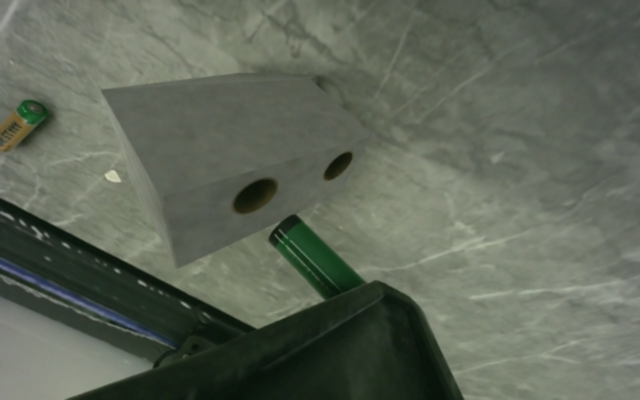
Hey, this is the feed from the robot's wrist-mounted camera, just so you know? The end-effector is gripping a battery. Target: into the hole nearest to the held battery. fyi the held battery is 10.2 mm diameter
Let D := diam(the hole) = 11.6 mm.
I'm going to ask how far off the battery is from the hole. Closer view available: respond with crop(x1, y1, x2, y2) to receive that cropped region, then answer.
crop(220, 130, 400, 310)
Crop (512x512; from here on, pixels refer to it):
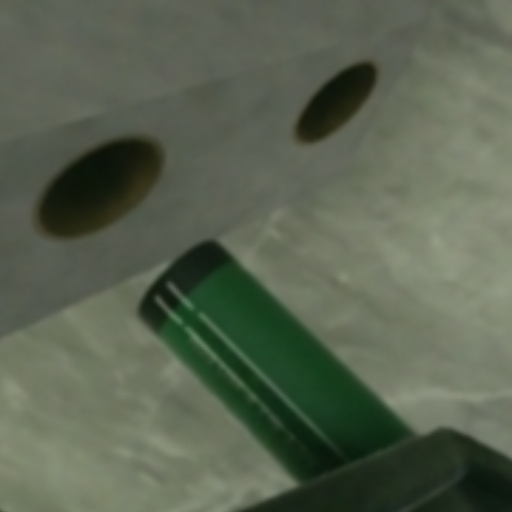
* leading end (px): (173, 275)
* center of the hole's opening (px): (102, 189)
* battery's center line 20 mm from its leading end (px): (333, 434)
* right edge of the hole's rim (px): (157, 150)
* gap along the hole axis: 8 mm
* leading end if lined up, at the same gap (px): (149, 253)
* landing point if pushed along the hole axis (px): (129, 217)
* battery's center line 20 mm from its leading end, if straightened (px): (310, 456)
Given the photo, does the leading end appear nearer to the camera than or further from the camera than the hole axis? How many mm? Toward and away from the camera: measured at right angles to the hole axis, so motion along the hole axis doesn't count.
further, 7 mm
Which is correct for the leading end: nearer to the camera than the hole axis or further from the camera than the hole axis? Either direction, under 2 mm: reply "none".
further
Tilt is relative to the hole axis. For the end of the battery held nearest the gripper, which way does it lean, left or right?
right
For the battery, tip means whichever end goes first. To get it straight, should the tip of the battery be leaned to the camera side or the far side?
Lean it 6° to the far side.
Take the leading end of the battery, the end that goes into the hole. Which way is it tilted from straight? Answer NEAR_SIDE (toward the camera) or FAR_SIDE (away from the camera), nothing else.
NEAR_SIDE
